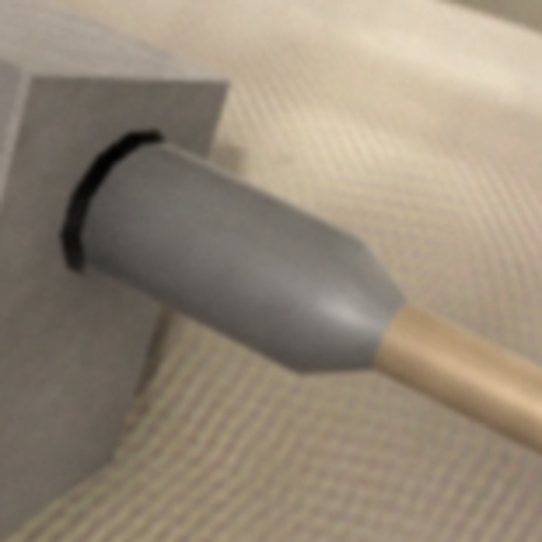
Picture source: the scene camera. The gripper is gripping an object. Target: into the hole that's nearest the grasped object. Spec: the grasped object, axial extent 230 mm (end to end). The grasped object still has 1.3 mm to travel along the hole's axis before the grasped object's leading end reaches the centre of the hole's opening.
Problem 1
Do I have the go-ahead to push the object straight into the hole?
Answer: Yes. It's lined up and straight, so slide it straight in.
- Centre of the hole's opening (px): [122, 204]
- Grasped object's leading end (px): [135, 208]
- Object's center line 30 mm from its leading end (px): [410, 345]
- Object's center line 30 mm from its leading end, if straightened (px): [413, 341]
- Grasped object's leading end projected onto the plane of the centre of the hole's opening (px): [124, 203]
